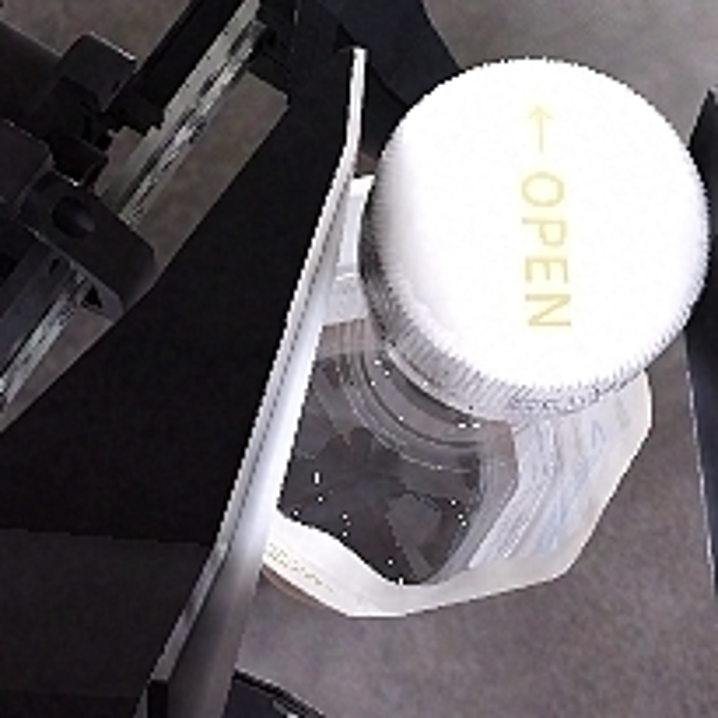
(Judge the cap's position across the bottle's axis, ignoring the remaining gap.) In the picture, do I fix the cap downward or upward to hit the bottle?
Fix it upward in the picture.
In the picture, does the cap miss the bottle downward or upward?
It misses downward in the picture.
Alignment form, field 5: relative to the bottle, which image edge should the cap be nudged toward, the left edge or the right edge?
Right edge
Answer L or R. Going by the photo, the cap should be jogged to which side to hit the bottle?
R
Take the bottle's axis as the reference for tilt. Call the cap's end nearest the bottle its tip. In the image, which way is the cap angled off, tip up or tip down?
Tip down
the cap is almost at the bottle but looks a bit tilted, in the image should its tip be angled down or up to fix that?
its tip should be angled up.
